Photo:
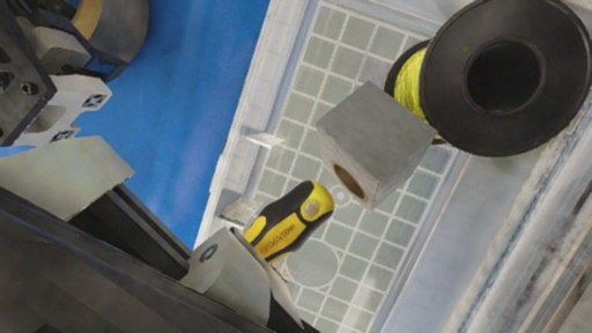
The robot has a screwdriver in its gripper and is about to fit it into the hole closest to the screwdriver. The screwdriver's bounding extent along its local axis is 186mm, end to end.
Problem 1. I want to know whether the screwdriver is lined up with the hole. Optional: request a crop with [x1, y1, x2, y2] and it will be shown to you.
[250, 110, 440, 300]
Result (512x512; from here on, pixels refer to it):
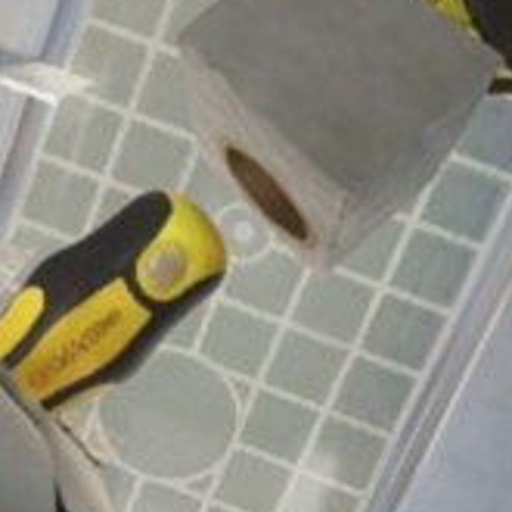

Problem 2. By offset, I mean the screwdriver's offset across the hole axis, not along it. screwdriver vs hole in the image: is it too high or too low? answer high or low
high

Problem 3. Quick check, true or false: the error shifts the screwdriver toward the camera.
True

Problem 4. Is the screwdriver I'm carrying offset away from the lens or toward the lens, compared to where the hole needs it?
It's offset toward the lens.

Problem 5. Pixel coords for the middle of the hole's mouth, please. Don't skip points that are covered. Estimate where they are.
(264, 193)

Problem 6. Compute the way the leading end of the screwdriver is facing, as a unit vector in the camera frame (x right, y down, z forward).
[0.77, -0.62, 0.13]

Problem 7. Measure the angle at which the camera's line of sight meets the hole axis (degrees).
76°

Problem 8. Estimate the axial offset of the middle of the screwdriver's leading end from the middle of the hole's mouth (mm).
16 mm

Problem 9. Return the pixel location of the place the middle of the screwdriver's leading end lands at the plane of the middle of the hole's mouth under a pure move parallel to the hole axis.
(264, 168)
